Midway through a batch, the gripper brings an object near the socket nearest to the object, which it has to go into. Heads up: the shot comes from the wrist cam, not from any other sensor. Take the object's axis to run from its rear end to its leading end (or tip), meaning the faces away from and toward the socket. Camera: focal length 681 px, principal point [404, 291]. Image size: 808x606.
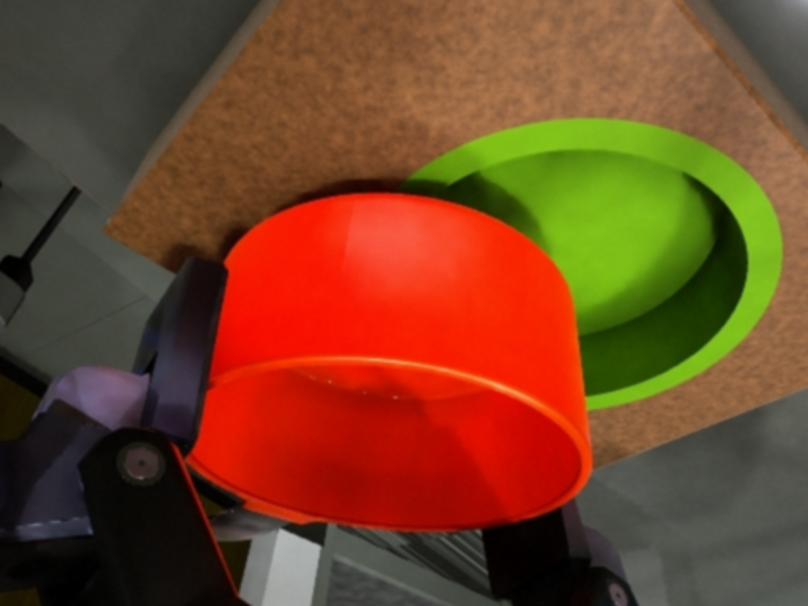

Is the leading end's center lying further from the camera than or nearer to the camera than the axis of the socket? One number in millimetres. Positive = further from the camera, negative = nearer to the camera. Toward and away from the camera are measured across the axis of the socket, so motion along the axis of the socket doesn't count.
-7
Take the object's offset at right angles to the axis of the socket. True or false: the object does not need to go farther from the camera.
False
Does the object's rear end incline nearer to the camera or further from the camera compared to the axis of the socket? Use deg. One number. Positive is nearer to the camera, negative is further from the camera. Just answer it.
-7
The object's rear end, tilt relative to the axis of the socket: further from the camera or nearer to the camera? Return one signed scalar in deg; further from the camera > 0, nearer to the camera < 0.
7
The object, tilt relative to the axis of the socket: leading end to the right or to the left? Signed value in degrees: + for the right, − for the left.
1
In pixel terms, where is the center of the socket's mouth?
[556, 297]
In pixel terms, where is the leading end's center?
[397, 309]
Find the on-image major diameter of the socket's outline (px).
367
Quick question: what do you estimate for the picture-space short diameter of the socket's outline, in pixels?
247
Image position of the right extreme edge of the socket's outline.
[742, 299]
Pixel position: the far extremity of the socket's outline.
[543, 399]
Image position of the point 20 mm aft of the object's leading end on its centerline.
[387, 396]
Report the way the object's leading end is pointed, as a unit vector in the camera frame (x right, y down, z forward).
[0.09, -0.80, 0.59]
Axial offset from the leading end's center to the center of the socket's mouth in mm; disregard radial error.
10 mm
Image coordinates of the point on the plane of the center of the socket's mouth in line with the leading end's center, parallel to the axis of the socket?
[401, 274]
